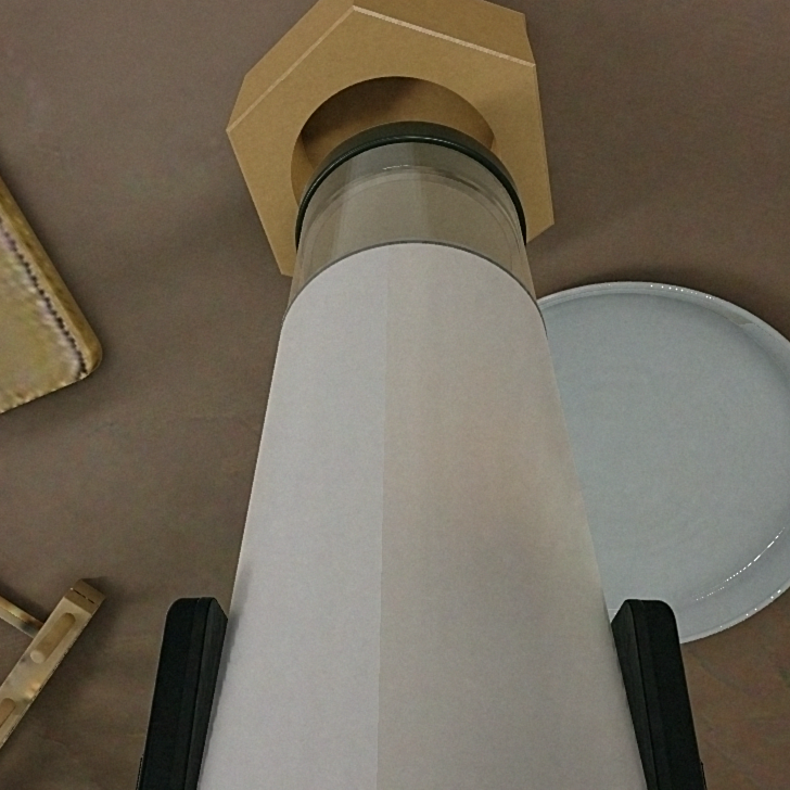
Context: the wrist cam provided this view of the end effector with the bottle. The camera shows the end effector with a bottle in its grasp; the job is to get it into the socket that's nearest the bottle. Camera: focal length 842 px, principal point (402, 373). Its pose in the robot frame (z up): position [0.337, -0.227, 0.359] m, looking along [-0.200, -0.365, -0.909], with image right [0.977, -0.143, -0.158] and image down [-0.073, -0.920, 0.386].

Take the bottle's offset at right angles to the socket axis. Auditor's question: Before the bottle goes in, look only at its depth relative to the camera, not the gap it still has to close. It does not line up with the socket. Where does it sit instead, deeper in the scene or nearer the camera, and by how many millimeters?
Nearer the camera, 5.4 mm
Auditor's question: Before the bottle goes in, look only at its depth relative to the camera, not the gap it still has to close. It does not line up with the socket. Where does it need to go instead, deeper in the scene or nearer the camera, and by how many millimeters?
Deeper in the scene, 5.4 mm
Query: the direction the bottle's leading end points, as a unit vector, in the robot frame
[-0.11, 0.30, -0.95]
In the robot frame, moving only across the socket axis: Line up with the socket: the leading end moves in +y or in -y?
-y
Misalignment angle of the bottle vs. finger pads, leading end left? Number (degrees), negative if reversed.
0.7
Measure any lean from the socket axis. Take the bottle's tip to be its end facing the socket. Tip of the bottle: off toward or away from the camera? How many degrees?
Away, 2.7°
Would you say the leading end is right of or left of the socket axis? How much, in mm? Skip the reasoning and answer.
Right, 4.3 mm
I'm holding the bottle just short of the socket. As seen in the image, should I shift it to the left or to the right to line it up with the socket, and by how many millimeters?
To the left, 4.3 mm
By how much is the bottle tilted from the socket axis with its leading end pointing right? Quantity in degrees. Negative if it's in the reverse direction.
-0.3
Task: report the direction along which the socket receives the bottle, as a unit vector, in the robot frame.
[-0.10, 0.34, -0.94]
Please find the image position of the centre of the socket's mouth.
(396, 179)
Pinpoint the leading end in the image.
(410, 224)
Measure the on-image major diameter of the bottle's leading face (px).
220 px
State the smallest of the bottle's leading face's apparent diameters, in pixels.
195 px
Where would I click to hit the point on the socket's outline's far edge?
(396, 267)
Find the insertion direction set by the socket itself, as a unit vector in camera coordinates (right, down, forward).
[0.00, -0.67, 0.74]
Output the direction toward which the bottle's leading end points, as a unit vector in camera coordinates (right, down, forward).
[0.00, -0.63, 0.78]
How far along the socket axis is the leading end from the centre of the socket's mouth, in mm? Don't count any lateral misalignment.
35.9 mm
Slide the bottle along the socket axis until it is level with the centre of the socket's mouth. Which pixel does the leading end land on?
(410, 164)
